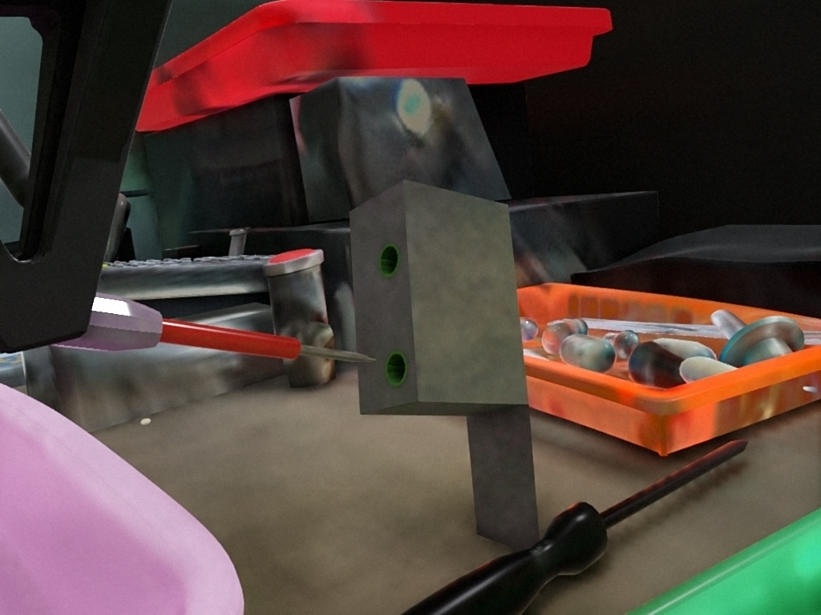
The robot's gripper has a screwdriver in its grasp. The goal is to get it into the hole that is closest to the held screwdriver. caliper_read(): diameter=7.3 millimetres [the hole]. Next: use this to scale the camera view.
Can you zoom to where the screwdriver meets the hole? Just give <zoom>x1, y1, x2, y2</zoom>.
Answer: <zoom>270, 270, 430, 430</zoom>
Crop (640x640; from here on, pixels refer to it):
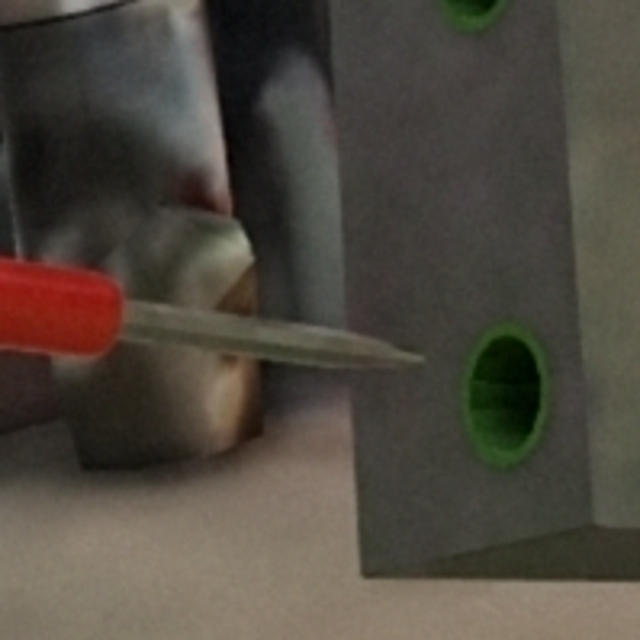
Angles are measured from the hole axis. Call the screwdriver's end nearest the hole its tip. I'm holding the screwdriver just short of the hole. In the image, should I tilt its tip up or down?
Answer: Up
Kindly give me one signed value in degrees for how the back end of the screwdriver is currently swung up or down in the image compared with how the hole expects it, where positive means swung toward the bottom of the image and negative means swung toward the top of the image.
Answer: -3°
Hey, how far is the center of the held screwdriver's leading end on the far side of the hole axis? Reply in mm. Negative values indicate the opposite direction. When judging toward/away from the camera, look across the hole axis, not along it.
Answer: 0.6
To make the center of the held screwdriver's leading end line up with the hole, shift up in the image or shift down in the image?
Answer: Down
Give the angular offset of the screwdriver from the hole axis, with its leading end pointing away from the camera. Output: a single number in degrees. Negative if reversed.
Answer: 1
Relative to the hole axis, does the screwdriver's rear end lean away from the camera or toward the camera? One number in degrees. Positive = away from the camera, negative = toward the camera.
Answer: -1
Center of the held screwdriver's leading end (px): (418, 360)
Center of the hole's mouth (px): (504, 394)
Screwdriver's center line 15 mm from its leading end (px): (207, 331)
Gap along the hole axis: 6.1 mm
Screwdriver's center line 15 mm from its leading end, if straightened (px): (202, 346)
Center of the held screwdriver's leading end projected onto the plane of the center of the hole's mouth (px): (500, 365)
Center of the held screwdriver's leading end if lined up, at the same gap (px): (422, 389)
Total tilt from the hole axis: 4 degrees
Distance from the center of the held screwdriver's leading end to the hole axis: 1.8 mm
